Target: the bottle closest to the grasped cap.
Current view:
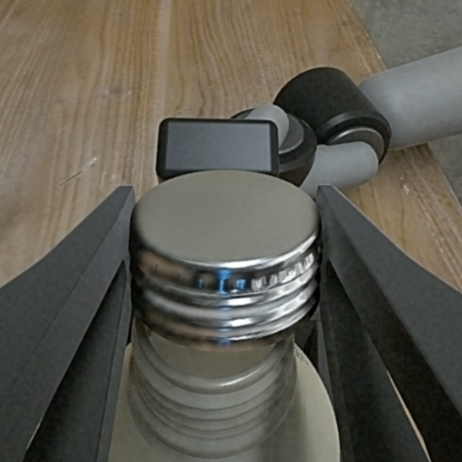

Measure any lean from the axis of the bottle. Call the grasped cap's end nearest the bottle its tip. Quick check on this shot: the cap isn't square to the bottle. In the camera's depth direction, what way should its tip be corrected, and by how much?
Away from the camera, 17°
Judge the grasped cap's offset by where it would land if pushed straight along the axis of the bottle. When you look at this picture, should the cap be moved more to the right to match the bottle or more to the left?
left
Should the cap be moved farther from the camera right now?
No
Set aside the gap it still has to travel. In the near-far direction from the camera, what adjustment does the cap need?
Move it nearer the camera.
